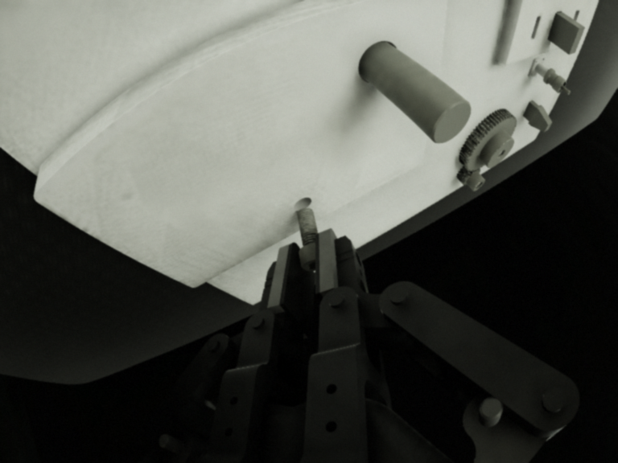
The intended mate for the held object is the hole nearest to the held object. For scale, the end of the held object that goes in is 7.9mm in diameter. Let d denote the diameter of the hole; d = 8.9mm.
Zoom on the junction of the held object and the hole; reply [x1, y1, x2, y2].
[270, 180, 370, 280]
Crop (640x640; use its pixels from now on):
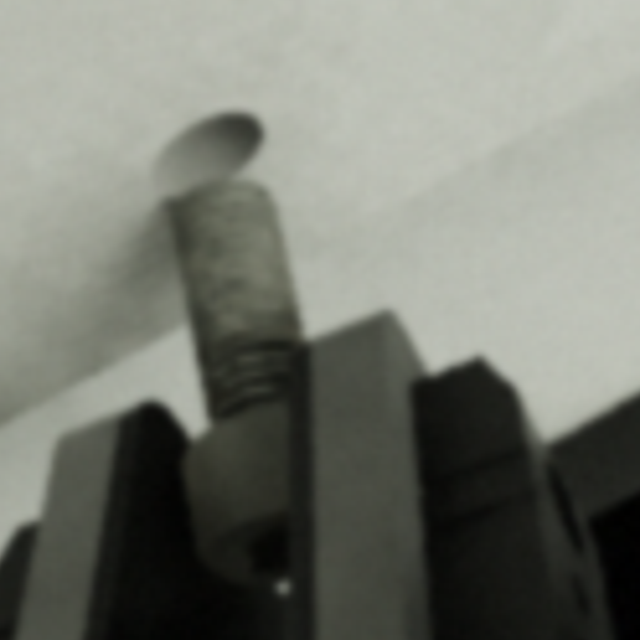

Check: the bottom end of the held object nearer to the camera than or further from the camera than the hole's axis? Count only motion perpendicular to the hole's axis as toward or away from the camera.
Further

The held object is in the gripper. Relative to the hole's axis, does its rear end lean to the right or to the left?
Left

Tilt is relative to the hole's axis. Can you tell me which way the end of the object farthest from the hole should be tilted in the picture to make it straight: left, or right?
Right

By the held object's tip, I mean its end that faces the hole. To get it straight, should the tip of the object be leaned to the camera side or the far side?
Lean it 5° to the camera side.

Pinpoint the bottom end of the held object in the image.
[223, 209]

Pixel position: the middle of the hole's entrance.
[207, 157]

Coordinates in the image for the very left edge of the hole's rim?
[154, 188]

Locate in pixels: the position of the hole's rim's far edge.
[223, 184]

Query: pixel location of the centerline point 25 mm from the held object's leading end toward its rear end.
[283, 511]

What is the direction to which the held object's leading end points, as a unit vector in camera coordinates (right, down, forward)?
[-0.17, -0.85, 0.50]

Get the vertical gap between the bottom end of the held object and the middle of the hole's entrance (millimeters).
2.6 mm

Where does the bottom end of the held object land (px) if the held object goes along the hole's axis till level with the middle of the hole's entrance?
[207, 183]
